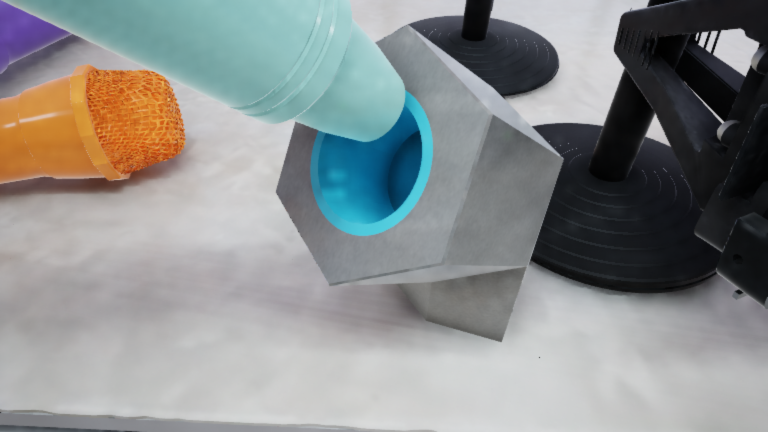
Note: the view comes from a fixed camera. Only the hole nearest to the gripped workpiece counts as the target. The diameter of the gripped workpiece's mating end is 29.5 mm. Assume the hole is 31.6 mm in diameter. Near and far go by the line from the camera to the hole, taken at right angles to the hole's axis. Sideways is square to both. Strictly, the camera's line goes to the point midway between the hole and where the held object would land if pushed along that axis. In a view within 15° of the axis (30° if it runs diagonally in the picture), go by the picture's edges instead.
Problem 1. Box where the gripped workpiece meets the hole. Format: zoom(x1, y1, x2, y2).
zoom(170, 0, 550, 380)
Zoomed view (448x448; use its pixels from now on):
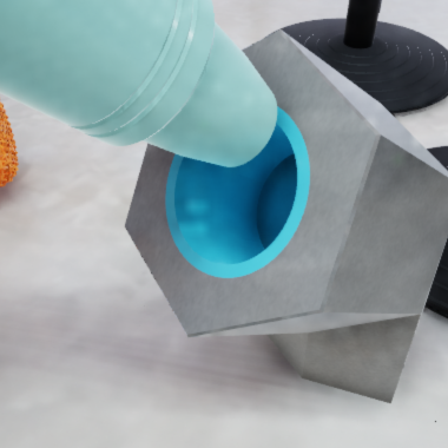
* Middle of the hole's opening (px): [231, 187]
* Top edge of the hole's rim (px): [257, 112]
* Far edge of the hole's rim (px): [179, 166]
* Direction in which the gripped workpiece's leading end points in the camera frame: [0.60, 0.24, 0.77]
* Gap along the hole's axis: 3.0 mm
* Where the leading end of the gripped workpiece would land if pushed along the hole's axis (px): [254, 132]
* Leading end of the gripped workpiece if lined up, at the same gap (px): [221, 184]

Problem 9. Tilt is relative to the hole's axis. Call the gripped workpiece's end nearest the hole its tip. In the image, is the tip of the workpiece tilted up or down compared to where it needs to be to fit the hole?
down

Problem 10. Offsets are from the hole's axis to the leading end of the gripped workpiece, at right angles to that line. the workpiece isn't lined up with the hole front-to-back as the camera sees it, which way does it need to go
back, away from the camera

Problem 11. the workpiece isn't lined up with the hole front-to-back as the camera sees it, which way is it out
forward, toward the camera

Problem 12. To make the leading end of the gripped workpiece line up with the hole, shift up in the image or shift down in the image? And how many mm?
Down, 12.0 mm

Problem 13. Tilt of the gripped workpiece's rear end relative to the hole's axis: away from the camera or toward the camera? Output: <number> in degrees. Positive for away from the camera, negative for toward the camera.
5
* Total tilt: 9°
